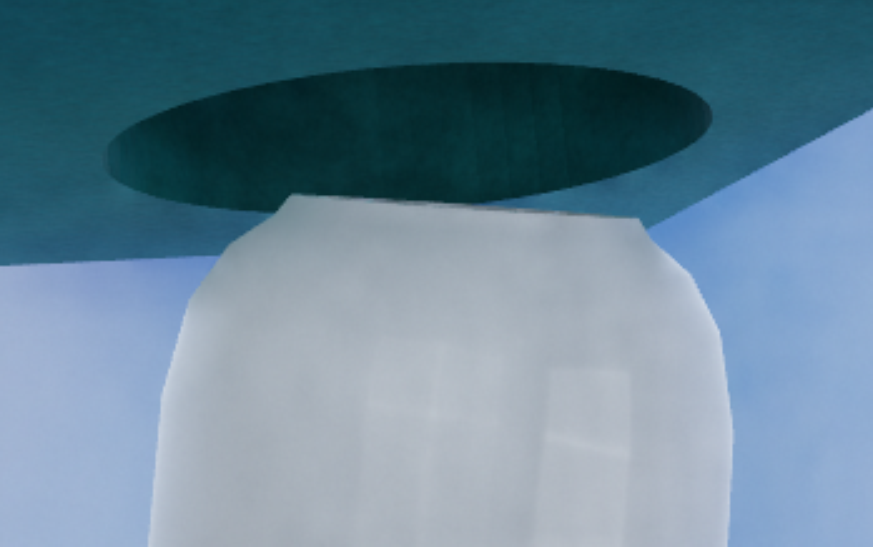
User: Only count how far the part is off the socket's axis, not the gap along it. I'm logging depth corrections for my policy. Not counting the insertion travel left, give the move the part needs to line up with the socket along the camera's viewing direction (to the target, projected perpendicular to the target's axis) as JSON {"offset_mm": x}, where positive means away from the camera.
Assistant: {"offset_mm": -4.5}
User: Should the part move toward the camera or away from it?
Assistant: toward
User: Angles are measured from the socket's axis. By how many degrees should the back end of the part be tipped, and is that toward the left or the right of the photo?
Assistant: 9°, toward the right.
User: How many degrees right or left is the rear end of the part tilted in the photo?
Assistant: 9° left.
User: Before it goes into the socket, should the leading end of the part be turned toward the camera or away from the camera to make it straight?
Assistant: away
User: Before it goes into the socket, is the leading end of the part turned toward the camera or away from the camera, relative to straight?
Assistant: toward
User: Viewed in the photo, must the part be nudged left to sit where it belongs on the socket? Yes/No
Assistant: Yes
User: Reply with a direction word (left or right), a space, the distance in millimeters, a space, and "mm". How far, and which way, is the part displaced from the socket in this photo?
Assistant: right 5.0 mm
